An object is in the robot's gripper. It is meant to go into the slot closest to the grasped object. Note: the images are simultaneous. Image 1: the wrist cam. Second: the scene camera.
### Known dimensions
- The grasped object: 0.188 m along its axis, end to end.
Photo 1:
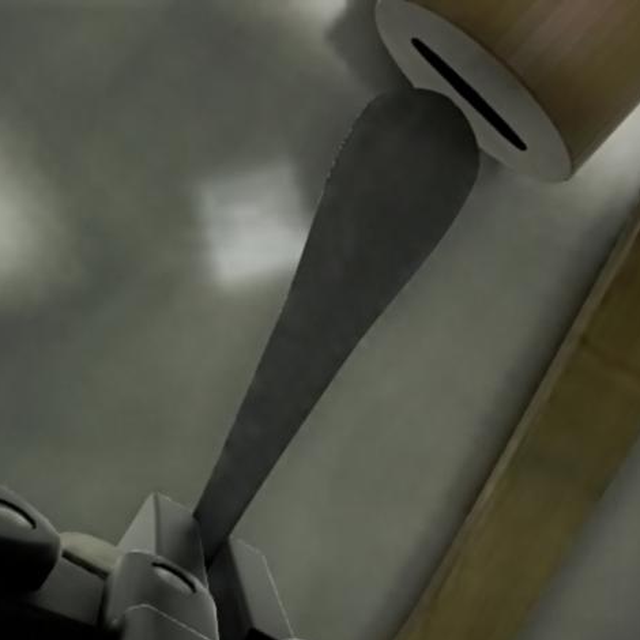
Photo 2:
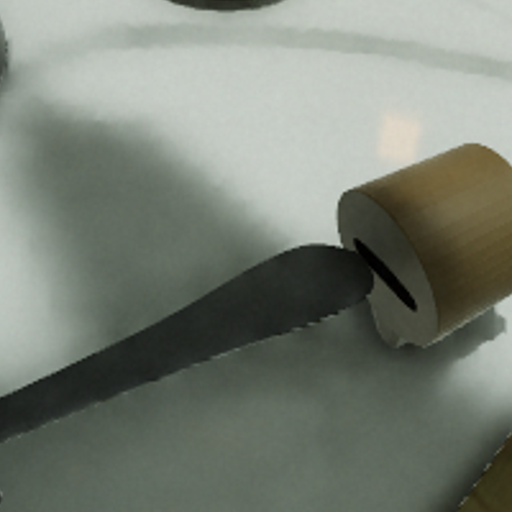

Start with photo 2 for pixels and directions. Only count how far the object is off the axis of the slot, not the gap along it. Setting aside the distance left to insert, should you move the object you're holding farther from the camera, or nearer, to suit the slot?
Farther

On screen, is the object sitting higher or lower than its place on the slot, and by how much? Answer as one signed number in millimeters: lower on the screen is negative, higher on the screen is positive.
+6.0 mm

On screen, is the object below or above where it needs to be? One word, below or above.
above

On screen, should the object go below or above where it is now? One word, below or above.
below

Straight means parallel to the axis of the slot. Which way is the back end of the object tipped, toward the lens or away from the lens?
Toward the lens

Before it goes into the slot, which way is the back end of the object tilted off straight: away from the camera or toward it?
The back end is tilted 19° toward the camera.

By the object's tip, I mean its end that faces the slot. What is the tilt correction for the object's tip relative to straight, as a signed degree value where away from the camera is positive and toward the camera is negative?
-19°
